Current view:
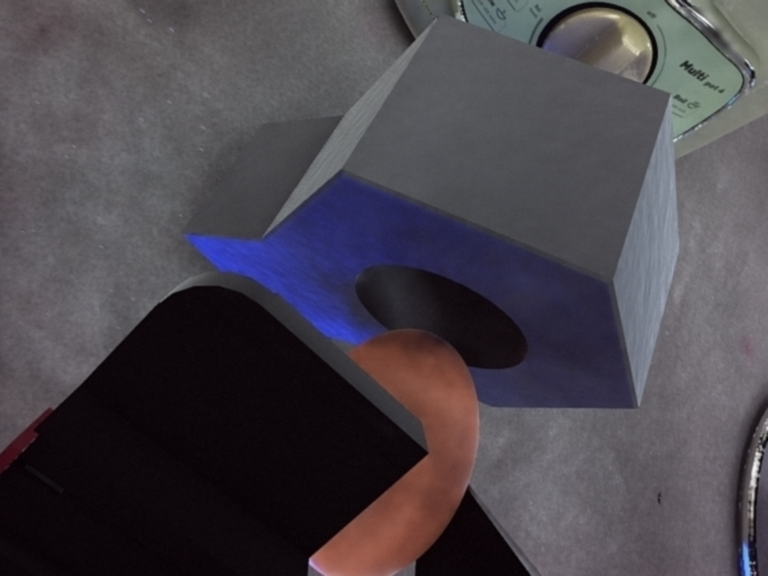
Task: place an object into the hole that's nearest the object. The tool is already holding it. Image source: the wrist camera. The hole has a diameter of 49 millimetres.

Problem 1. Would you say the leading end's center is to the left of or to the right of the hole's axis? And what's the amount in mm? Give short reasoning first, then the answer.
Leading end at (433,337), hole at (437,321)
Gap along the axis ≈ 4.6 mm
Pushed straight in, it lands at (440,322)
Its miss has a component of 3.4 px to the right
Scale that way ≈ 3.79 px/mm
Offset = 3.4 / 3.79 = 0.9 mm
Final answer: right, 0.9 mm
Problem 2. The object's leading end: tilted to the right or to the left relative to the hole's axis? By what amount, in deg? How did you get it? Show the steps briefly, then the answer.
Leading end at (433,337)
50 mm back along its center line: (347,525)
If it were straight, that would be at (347,525)
The difference has a component of 0.0 px to the left
At about 4.45 px/mm, that's 0.0 / 4.45 = 0.0 mm
Its tail end leans asin(0.0 / 50) = 0° that way
Final answer: 0 degrees
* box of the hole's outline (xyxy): [354, 264, 527, 369]
